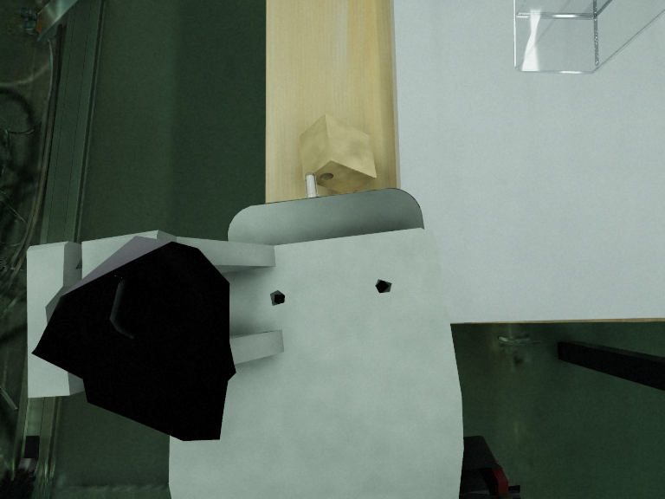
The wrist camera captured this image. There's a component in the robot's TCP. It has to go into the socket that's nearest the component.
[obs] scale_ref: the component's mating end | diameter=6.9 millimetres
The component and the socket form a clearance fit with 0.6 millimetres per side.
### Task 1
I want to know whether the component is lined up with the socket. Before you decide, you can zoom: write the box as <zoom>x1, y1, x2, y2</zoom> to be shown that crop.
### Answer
<zoom>260, 130, 360, 230</zoom>
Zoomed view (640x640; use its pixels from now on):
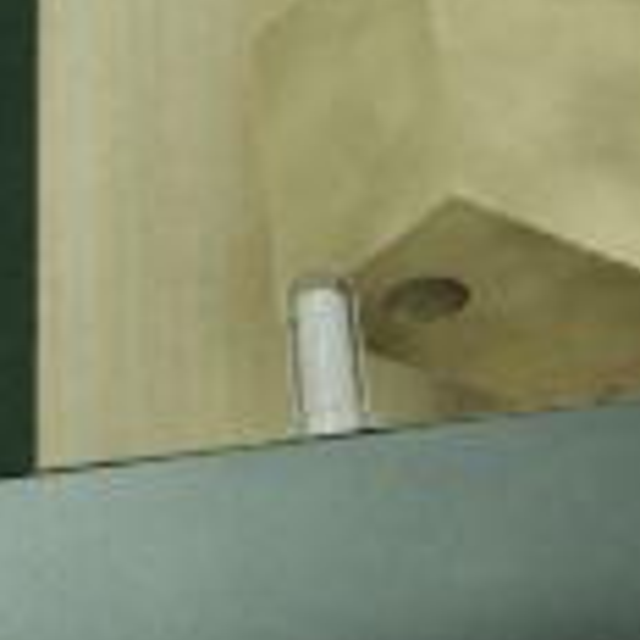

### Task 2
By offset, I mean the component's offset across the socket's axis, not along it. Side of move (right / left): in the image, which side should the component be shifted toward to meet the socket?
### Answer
Right

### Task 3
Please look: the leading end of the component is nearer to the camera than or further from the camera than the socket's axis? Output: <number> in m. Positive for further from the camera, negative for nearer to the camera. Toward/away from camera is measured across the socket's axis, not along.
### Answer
-0.005

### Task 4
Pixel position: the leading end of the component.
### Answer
(318, 285)

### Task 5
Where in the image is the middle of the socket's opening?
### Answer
(426, 300)

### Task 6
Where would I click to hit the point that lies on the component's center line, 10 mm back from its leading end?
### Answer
(327, 375)

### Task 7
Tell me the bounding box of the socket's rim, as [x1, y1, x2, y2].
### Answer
[383, 276, 468, 322]

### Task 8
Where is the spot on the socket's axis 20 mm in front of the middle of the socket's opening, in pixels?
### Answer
(448, 488)

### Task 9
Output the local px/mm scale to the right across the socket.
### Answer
10.5

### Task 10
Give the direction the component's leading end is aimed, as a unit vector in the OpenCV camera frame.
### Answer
[-0.11, -0.90, 0.41]

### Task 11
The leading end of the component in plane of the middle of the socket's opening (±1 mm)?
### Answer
yes

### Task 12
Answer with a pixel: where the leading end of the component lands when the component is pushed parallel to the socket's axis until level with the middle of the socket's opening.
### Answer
(317, 282)
